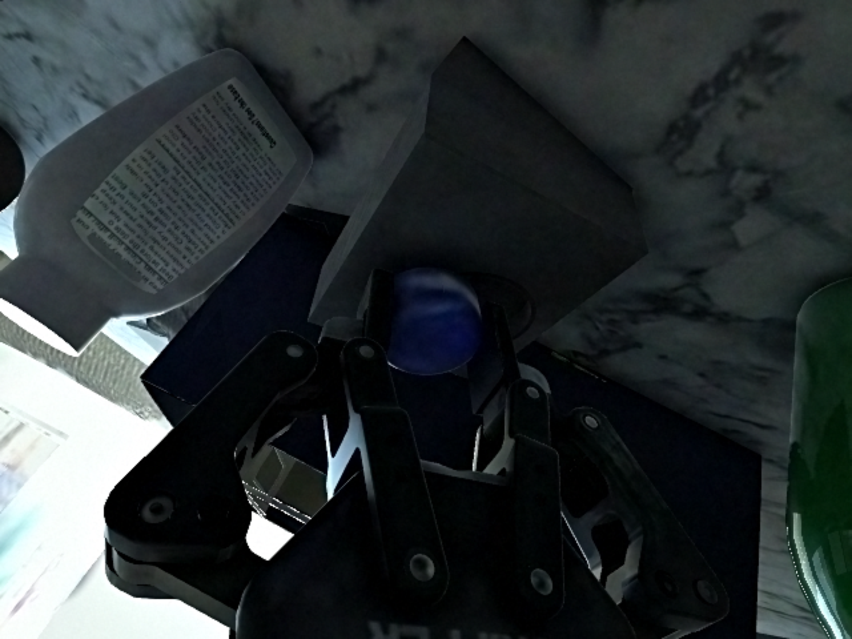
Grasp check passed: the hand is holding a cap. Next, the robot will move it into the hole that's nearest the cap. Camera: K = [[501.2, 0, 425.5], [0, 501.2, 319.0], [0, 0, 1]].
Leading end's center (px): (426, 309)
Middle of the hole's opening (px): (473, 314)
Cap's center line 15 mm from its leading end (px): (426, 337)
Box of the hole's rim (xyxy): [417, 275, 530, 346]
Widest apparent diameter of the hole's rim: 114 px
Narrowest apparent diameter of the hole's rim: 70 px
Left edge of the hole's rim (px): (416, 310)
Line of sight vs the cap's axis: 41°
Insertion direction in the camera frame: [0.07, -0.79, 0.61]
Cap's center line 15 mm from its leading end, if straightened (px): (423, 342)
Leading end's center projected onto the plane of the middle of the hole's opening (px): (427, 295)
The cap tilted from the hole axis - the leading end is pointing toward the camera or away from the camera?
Away
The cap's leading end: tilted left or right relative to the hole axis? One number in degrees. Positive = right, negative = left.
-5
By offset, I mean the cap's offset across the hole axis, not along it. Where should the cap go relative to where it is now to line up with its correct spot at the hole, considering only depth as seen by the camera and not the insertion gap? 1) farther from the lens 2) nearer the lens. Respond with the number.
1
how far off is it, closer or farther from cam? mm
closer, 9.8 mm
